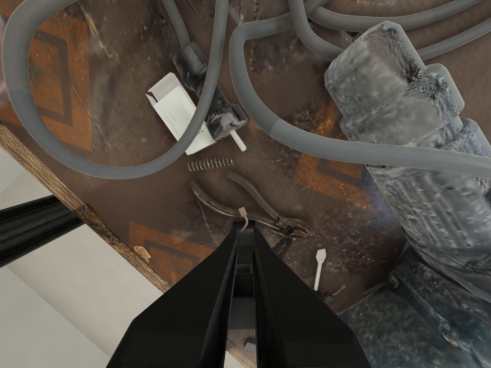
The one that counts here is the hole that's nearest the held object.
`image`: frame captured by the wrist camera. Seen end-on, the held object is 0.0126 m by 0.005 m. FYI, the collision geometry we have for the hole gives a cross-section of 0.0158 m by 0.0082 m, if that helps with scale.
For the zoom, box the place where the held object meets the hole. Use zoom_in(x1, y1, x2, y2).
zoom_in(200, 180, 300, 280)
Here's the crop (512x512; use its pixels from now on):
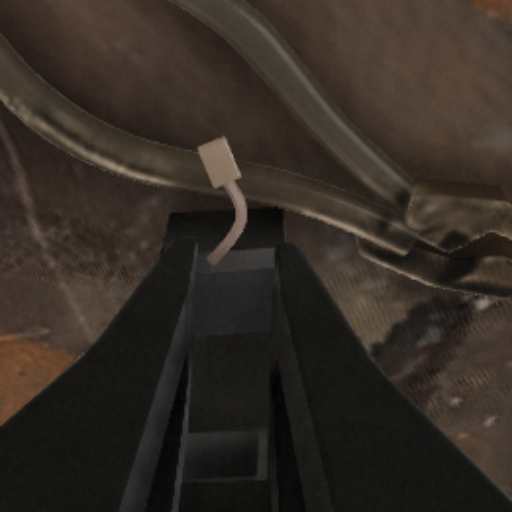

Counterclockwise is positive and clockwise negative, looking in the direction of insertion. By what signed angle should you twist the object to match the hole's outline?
-12°

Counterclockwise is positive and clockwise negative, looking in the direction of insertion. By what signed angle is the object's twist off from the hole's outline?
+12°

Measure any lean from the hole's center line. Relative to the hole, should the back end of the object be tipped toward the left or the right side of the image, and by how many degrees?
Toward the left side, 6 degrees

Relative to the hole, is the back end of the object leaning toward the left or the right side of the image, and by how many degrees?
Toward the right side, 6 degrees

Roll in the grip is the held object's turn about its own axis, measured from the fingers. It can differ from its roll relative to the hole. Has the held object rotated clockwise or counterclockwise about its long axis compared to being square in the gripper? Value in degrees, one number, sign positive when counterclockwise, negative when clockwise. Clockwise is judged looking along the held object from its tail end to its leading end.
10

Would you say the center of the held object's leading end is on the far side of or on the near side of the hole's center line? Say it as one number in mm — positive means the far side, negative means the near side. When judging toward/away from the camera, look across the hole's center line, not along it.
0.9

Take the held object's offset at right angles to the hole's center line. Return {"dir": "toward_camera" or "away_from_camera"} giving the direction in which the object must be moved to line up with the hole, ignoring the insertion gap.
{"dir": "toward_camera"}

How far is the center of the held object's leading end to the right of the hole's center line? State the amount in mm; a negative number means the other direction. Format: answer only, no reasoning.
6.2

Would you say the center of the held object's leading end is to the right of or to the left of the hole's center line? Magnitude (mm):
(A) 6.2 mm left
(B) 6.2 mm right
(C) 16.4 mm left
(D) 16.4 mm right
B
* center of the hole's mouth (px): (204, 454)
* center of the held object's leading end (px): (232, 323)
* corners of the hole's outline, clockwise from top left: (155, 434), (258, 430), (257, 476), (146, 479)
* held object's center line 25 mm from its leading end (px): (234, 160)
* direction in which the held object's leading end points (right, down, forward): [-0.01, 0.96, 0.28]
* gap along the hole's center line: 20.9 mm
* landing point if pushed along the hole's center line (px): (245, 443)
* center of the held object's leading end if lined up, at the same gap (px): (189, 334)
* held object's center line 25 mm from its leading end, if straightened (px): (215, 162)
